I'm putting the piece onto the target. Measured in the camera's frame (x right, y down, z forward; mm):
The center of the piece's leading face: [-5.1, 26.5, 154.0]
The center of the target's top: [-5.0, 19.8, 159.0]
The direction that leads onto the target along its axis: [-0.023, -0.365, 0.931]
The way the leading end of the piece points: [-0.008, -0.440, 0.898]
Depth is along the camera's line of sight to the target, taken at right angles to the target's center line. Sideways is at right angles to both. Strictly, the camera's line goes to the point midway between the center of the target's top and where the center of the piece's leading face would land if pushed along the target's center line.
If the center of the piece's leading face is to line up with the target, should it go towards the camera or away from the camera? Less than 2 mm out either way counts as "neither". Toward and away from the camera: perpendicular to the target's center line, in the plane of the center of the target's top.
towards
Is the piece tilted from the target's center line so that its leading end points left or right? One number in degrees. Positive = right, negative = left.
+1
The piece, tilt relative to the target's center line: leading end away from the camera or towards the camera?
towards
